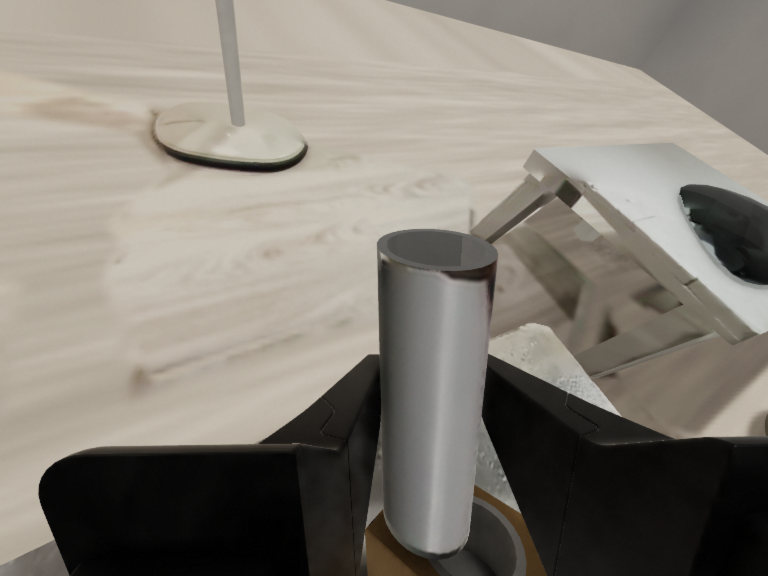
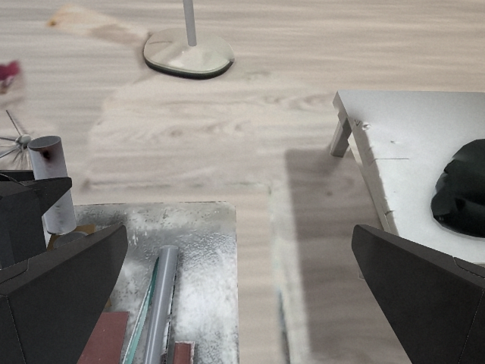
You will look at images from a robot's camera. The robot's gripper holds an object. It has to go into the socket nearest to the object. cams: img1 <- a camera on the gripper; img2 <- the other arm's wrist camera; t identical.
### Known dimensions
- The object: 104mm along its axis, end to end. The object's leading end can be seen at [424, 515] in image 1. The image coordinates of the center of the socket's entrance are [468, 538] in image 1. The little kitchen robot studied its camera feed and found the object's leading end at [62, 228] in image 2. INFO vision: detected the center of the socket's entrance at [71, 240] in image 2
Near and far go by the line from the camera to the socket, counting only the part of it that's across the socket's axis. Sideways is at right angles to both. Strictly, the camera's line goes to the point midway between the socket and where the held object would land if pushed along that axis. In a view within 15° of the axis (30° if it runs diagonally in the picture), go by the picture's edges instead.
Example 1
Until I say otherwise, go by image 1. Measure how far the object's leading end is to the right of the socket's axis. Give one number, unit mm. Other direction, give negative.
-16.5

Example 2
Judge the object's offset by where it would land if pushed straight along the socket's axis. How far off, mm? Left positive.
16.5 mm

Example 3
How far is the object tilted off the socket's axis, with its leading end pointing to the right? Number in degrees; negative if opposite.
-1
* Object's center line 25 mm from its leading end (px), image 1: [426, 464]
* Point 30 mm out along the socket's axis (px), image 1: [474, 478]
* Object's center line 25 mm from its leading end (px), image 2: [58, 208]
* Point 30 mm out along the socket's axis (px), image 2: [66, 217]
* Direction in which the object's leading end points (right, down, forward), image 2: [-0.07, 0.92, 0.38]
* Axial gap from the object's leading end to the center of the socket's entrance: 9.8 mm
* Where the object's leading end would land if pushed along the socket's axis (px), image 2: [63, 235]
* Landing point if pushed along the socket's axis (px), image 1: [424, 533]

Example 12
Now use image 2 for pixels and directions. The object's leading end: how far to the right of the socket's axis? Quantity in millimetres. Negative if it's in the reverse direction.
-6.5
